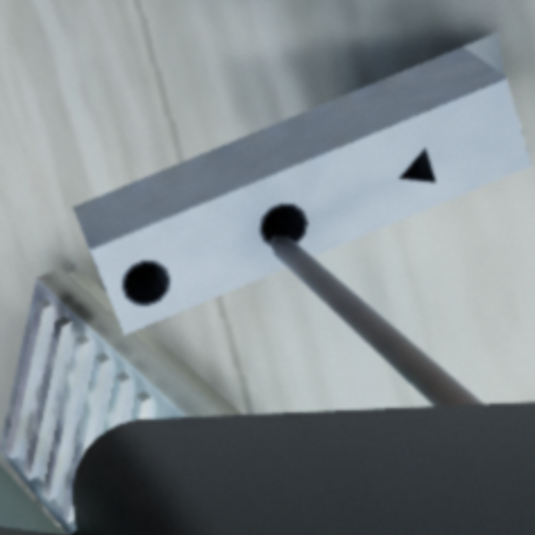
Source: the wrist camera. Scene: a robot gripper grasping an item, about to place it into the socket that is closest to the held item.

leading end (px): (274, 239)
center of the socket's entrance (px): (283, 226)
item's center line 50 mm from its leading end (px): (338, 296)
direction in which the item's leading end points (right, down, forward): [-0.10, -0.07, 0.99]
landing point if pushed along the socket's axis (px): (273, 238)
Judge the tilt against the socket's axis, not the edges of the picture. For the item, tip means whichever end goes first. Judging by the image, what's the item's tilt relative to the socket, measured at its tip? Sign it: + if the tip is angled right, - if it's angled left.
3°
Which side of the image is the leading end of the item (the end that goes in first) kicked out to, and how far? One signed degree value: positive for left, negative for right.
-3°
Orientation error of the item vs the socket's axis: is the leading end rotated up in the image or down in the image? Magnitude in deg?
down, 11°
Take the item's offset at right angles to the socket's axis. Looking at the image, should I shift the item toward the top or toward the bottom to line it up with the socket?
Shift it toward the top of the image.
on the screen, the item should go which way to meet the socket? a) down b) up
b
